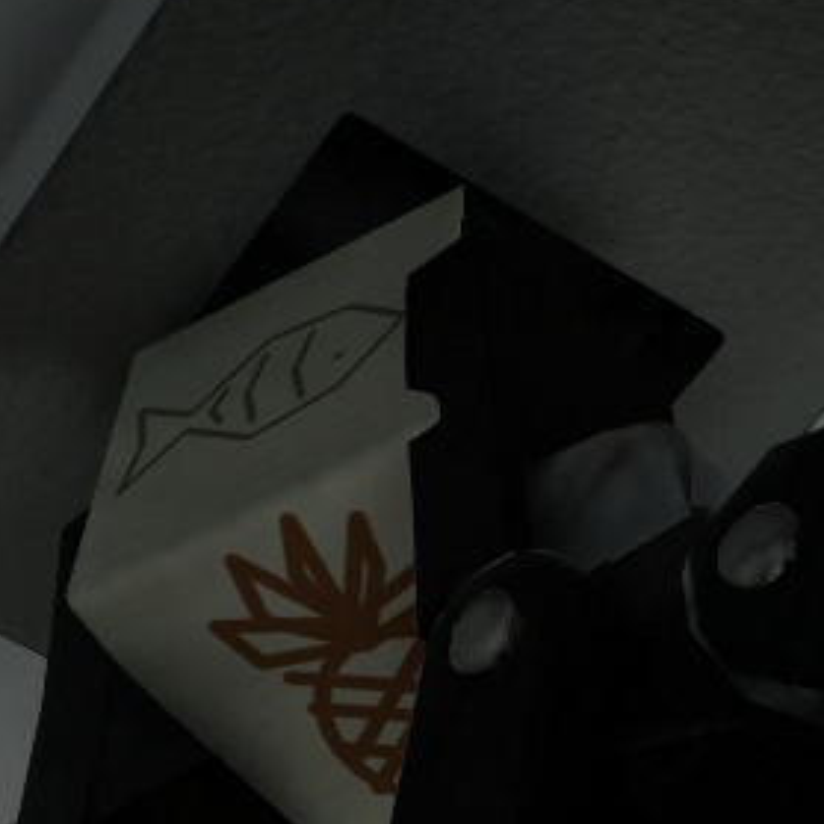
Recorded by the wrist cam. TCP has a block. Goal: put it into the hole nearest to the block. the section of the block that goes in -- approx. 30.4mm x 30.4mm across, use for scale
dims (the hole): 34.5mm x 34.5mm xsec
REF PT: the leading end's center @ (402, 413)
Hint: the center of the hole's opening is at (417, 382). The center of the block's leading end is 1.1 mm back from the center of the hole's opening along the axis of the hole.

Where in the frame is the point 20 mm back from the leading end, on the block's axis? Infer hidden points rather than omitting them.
(382, 572)

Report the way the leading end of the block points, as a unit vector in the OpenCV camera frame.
[0.06, -0.47, 0.88]

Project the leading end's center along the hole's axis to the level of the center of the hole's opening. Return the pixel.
(403, 405)

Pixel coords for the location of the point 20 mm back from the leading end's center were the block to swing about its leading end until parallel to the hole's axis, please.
(385, 575)

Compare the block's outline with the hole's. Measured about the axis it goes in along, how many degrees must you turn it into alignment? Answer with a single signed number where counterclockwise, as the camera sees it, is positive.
+25 degrees

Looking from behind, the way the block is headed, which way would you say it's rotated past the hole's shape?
Clockwise.

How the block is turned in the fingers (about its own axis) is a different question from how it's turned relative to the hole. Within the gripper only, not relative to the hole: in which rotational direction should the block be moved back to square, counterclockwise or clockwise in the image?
Counterclockwise

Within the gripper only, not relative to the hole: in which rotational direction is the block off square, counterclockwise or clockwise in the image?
Clockwise

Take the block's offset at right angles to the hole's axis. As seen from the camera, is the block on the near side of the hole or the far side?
far
